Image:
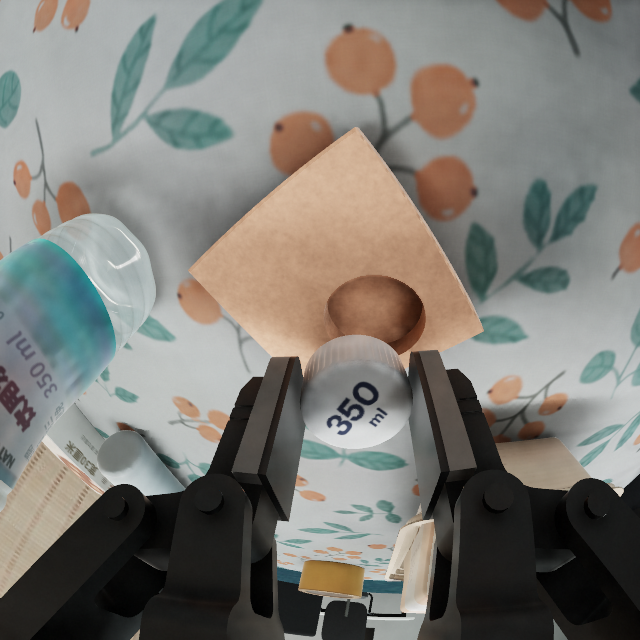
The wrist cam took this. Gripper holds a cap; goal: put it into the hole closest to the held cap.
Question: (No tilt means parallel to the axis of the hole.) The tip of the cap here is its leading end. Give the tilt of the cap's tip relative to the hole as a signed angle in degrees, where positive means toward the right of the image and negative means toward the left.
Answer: -7.2°
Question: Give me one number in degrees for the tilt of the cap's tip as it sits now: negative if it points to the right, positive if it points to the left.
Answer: +7.2°
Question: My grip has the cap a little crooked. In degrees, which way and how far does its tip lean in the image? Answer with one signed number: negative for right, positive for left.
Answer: 7.2°
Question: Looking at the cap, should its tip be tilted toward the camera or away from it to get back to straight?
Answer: toward
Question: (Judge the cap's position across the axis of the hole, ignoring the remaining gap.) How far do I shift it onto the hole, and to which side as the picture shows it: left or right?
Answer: 5 mm to the right
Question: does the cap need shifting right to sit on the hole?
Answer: yes
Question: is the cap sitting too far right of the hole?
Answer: no
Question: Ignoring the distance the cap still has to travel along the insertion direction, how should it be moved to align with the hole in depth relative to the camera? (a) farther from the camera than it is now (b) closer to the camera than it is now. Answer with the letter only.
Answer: b
